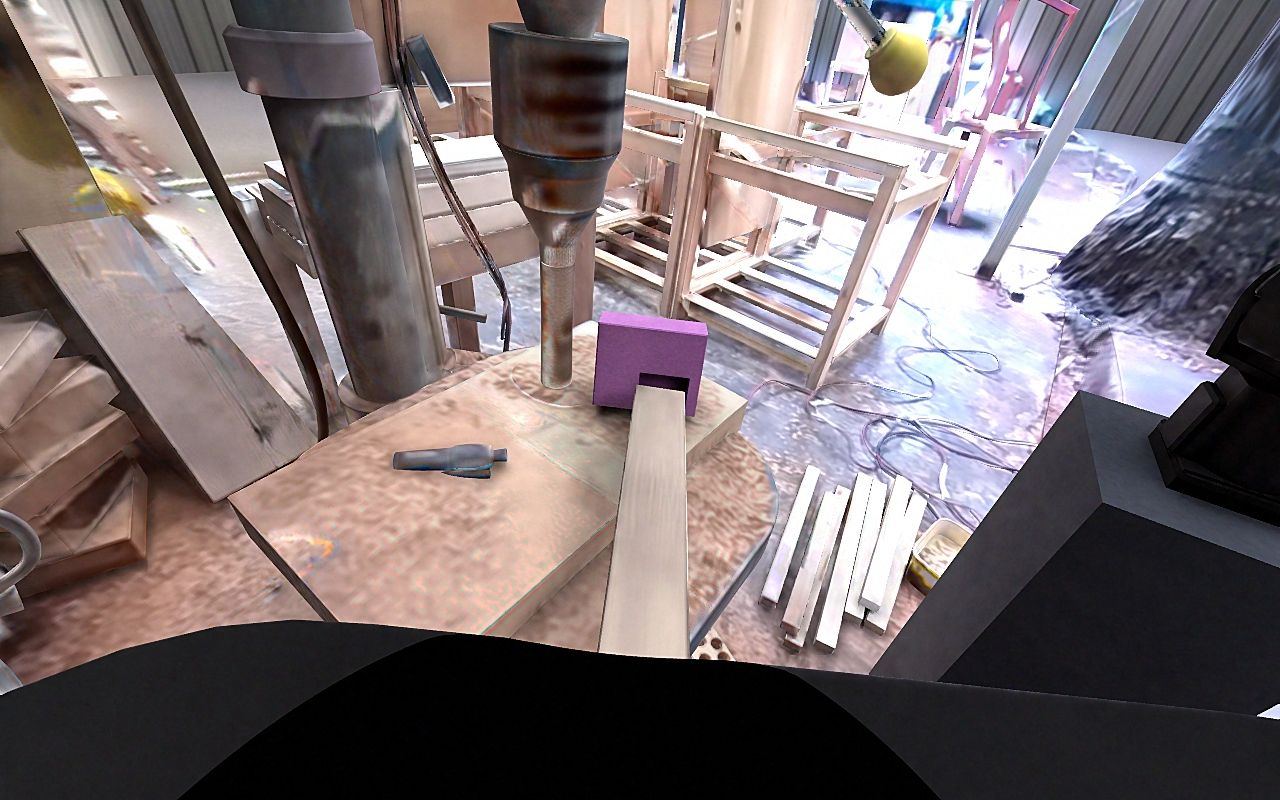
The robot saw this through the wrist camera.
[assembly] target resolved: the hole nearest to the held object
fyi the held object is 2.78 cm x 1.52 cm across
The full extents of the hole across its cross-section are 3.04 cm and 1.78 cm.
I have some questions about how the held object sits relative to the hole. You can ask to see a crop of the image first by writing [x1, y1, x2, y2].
[550, 340, 730, 520]
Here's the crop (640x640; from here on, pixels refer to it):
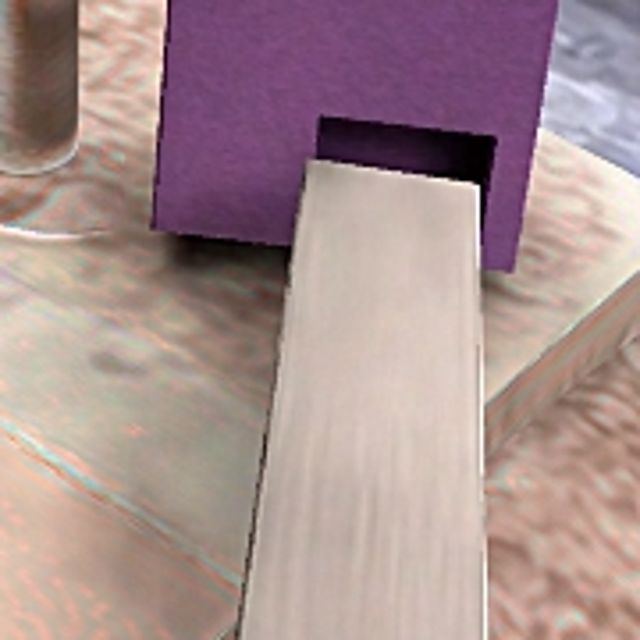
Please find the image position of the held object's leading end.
(385, 210)
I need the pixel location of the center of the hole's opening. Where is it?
(401, 173)
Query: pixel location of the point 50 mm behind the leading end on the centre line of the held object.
(373, 396)
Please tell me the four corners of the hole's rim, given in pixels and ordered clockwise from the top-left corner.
(318, 115), (497, 136), (482, 231), (307, 210)
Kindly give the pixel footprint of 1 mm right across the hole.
5.9
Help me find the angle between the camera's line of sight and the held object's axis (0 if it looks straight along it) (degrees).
31°
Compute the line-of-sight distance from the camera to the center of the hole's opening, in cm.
32.0 cm
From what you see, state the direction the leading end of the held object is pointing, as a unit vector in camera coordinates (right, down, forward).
[0.06, -0.51, 0.86]
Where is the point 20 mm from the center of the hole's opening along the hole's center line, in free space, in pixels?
(399, 223)
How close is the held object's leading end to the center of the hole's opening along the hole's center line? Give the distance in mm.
21.3 mm
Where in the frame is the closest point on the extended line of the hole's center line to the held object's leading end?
(399, 227)
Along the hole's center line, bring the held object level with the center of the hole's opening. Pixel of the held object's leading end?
(388, 157)
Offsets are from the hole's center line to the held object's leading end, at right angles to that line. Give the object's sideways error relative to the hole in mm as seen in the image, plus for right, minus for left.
-2.3 mm
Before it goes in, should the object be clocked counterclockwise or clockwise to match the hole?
counterclockwise
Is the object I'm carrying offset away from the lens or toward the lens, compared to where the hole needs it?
It's offset toward the lens.
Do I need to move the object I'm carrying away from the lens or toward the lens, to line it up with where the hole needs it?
I need to move it away from the lens.
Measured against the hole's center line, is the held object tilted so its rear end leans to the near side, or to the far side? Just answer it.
far side
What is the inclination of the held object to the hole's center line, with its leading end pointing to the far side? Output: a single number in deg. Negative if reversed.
-6
